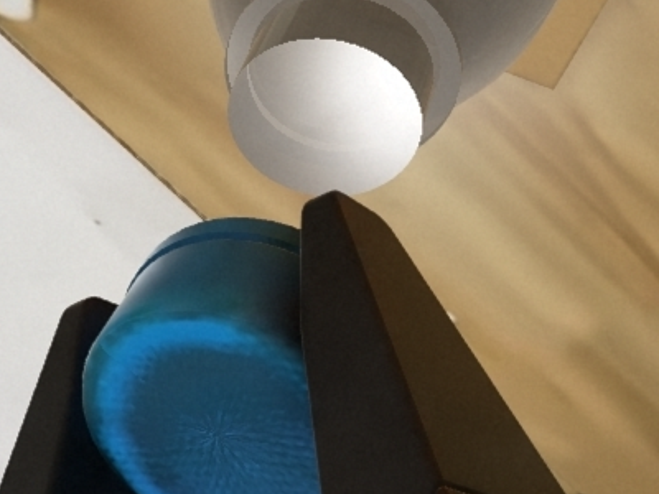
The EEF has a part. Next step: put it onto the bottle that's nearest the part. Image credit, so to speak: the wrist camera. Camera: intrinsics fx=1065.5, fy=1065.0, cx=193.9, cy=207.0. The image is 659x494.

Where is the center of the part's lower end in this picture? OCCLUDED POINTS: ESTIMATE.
(263,340)
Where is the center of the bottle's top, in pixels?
(322,122)
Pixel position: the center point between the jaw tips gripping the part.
(210,269)
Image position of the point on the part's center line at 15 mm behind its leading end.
(221,427)
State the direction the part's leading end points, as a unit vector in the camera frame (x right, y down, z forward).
[0.33, -0.49, 0.81]
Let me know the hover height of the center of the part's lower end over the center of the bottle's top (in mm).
35.8 mm
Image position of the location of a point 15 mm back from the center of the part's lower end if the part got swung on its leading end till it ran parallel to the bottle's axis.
(235,448)
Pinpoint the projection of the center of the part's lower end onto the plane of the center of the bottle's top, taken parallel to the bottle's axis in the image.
(313,147)
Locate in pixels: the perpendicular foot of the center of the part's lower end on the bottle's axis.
(272,315)
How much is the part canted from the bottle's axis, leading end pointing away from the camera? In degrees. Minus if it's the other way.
9.1
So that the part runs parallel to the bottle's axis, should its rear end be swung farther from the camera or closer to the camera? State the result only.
farther
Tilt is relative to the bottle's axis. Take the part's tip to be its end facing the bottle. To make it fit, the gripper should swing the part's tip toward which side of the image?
Left
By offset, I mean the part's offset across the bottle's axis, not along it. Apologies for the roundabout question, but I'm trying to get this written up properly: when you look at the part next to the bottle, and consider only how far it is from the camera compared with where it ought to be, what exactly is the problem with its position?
It's too far from the camera
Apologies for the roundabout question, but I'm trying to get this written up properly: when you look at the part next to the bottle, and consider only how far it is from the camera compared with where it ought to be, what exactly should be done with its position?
Move it closer to the camera
